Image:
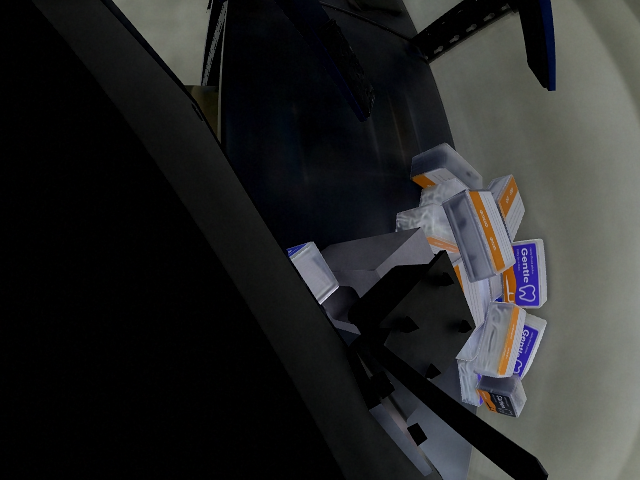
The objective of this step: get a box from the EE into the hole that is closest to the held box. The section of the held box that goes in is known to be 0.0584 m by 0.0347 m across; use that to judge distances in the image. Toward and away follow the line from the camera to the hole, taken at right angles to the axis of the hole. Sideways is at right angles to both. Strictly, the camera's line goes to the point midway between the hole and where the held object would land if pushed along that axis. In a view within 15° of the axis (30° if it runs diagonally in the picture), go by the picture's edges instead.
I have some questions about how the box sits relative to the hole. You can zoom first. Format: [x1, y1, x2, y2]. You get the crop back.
[180, 120, 400, 340]
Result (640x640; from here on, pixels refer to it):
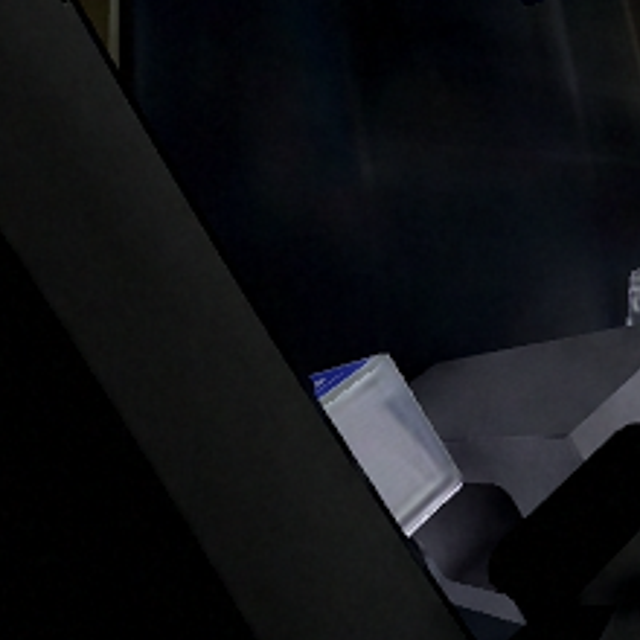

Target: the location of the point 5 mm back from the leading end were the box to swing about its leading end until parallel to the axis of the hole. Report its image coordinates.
(353, 435)

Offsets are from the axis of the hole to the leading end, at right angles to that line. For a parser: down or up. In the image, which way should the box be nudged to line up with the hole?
down

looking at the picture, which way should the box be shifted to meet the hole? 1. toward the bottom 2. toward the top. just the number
1

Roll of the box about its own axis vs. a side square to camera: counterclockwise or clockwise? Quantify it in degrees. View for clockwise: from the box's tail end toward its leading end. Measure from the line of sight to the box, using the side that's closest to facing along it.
clockwise, 14°

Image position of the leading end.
(369, 424)

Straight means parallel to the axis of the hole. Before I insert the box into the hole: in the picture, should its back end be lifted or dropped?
Lifted

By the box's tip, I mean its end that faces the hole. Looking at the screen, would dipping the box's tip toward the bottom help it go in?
Yes

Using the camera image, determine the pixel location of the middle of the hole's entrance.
(470, 539)

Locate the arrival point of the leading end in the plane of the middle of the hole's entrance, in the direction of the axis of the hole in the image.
(384, 413)

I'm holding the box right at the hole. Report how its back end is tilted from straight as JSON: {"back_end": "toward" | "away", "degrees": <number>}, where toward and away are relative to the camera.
{"back_end": "toward", "degrees": 5}

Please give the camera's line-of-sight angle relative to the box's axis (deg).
63°

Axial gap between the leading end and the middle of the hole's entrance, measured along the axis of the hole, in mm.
4.8 mm

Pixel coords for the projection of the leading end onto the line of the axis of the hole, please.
(456, 551)

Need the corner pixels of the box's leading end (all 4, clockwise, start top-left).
(287, 381), (391, 349), (469, 475), (352, 481)

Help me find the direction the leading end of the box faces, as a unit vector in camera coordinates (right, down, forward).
[0.67, -0.51, 0.54]
